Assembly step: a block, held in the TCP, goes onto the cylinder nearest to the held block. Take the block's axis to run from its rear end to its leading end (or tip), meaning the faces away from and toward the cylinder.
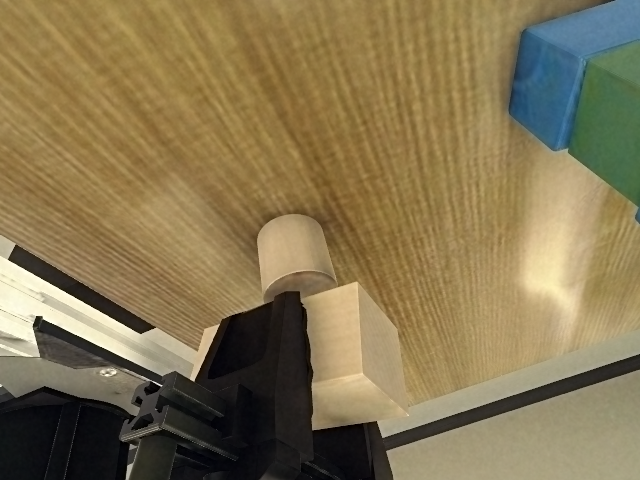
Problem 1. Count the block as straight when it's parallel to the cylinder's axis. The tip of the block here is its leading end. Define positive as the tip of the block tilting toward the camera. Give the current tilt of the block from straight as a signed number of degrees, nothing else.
-2.3
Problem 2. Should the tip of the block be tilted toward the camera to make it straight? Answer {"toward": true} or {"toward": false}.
{"toward": true}
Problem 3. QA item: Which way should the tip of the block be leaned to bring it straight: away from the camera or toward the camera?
The tip should be leaned 2.3° toward the camera.
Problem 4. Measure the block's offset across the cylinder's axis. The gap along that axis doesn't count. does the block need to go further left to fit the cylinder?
no
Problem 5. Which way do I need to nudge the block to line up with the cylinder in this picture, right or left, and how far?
Right, 3.2 mm
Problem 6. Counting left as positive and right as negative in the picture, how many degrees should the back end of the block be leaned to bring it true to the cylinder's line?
-13.7°
